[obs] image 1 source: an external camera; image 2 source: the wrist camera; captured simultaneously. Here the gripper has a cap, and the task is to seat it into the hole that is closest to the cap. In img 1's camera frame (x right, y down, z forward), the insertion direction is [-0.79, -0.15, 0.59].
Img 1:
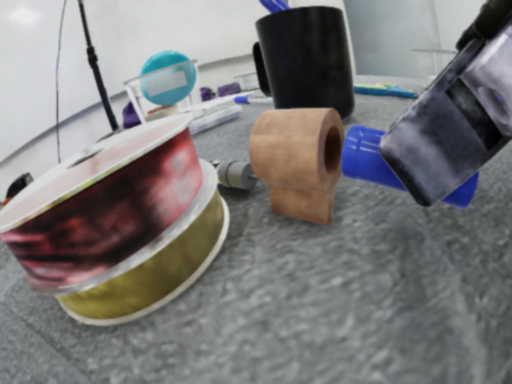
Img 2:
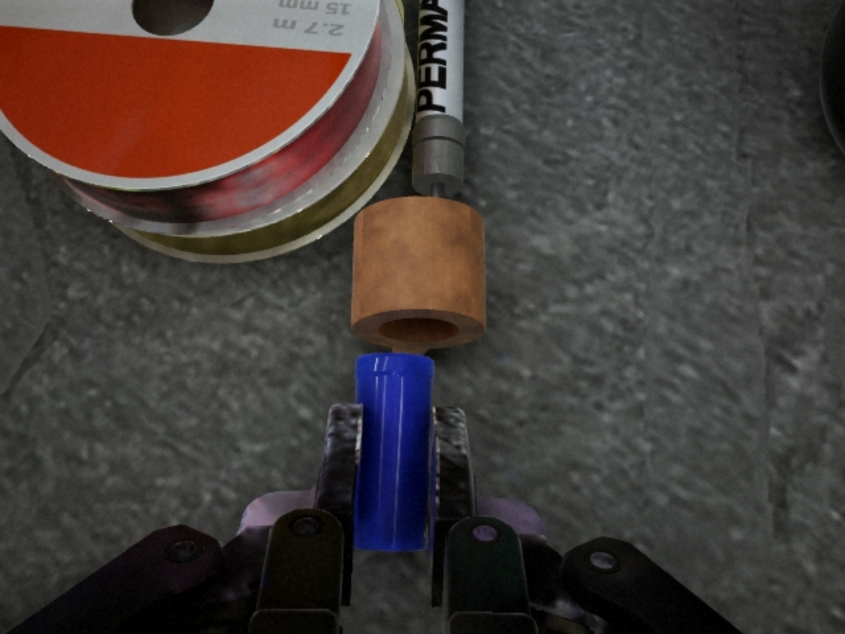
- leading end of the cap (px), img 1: (348, 150)
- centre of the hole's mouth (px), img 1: (333, 150)
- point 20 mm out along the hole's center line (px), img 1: (389, 156)
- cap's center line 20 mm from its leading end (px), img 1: (409, 165)
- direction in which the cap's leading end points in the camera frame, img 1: [-0.79, -0.26, 0.55]
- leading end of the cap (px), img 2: (394, 358)
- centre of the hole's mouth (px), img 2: (418, 330)
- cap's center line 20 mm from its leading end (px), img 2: (392, 450)
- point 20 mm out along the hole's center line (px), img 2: (418, 418)
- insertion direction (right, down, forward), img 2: [0.00, -0.95, 0.32]
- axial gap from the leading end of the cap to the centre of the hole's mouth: 7.1 mm
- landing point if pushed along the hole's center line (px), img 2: (395, 327)
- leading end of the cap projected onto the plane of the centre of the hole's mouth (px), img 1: (328, 148)
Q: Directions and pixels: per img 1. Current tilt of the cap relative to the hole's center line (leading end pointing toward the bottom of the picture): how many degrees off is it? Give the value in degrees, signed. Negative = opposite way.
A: -6.8
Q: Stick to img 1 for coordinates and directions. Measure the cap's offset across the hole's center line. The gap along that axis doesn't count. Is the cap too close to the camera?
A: Yes.
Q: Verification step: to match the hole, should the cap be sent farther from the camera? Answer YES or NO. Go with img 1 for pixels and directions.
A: YES
